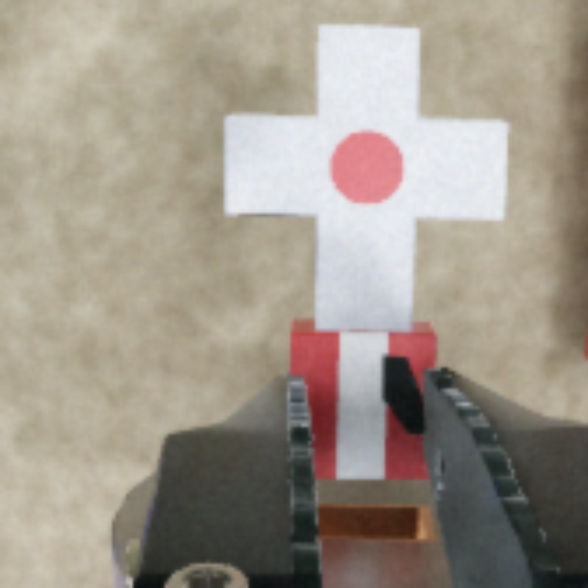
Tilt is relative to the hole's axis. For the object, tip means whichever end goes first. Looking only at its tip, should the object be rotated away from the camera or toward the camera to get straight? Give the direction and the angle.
Away from the camera, 4°
